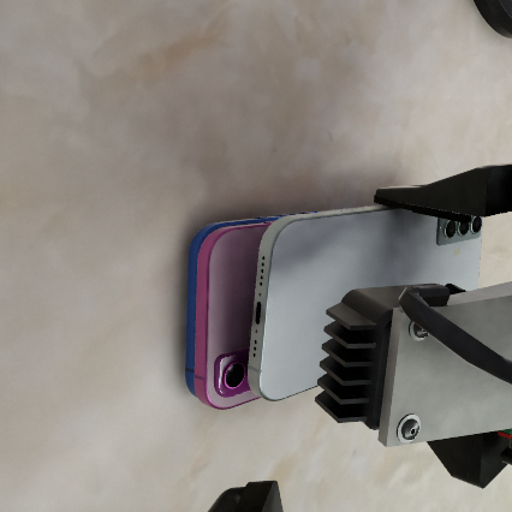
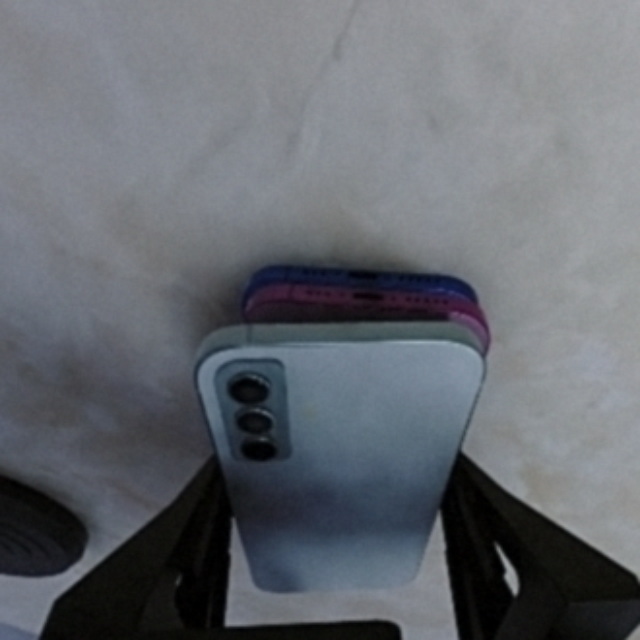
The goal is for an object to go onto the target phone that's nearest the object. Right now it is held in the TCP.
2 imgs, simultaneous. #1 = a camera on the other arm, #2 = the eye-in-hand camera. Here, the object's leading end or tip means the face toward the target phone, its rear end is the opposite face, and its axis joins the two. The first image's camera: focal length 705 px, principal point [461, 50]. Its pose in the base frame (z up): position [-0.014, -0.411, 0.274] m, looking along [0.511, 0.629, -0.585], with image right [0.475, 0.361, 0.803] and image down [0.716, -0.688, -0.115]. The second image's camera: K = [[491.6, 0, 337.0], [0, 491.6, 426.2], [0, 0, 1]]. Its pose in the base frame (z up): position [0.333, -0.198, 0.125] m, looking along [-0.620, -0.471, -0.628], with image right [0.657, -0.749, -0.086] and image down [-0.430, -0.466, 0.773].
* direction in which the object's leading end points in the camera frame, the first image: [-0.81, -0.02, 0.59]
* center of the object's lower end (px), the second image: [336, 489]
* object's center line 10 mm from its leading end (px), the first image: [395, 284]
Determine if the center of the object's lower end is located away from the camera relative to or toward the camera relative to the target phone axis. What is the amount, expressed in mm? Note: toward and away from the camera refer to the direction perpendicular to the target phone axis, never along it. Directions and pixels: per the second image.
toward, 7.8 mm
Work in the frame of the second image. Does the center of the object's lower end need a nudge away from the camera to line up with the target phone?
yes
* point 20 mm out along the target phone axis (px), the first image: [372, 295]
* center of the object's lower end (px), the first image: [379, 280]
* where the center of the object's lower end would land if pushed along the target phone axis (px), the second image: [340, 450]
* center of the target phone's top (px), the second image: [354, 463]
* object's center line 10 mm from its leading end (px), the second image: [338, 515]
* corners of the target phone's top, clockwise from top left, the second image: [233, 296], [501, 314], [419, 553], [277, 541]
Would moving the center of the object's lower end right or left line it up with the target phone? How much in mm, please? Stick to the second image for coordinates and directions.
right, 5.6 mm
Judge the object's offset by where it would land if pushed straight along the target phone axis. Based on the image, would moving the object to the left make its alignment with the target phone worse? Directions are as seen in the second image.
Yes
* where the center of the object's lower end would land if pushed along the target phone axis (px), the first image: [353, 277]
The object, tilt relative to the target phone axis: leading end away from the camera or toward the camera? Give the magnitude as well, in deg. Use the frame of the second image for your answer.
away, 1 degree
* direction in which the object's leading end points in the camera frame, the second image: [-0.05, -0.77, 0.64]
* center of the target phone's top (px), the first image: [342, 291]
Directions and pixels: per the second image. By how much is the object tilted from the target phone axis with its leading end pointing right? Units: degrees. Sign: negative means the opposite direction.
-8
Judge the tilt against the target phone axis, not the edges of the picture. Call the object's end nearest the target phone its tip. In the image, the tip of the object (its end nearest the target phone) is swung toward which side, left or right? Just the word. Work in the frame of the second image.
left
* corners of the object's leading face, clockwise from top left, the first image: [260, 218], [474, 194], [464, 324], [242, 404]
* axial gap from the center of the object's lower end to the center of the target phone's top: 17.4 mm
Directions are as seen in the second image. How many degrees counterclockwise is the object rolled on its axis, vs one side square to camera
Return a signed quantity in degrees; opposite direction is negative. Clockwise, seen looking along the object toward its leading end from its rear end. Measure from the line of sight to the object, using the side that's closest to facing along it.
-3
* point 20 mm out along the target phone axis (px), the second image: [350, 509]
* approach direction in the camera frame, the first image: [-0.80, 0.11, 0.59]
